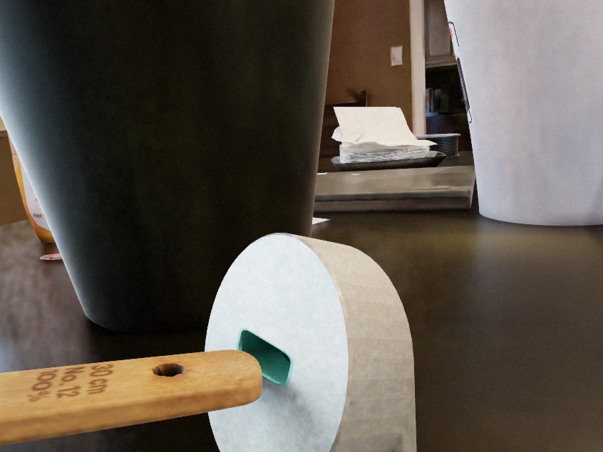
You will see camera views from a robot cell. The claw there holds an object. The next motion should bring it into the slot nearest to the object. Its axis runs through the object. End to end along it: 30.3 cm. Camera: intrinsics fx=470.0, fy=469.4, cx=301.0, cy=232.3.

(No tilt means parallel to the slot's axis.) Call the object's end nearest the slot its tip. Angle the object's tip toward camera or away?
away
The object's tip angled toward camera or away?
toward
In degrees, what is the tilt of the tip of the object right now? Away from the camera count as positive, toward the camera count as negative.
-18°
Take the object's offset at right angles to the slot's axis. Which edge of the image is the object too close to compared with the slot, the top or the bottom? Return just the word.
bottom
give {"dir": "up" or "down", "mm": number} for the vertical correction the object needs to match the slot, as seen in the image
{"dir": "up", "mm": 3.8}
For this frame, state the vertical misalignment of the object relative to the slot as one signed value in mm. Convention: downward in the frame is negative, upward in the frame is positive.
-3.8 mm
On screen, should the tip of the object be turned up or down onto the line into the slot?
down
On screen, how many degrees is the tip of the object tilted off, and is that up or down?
6°, up
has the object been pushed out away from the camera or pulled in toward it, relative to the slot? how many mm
pulled in toward the camera, 0.9 mm
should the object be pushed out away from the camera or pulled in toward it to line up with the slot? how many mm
pushed out away from the camera, 0.9 mm
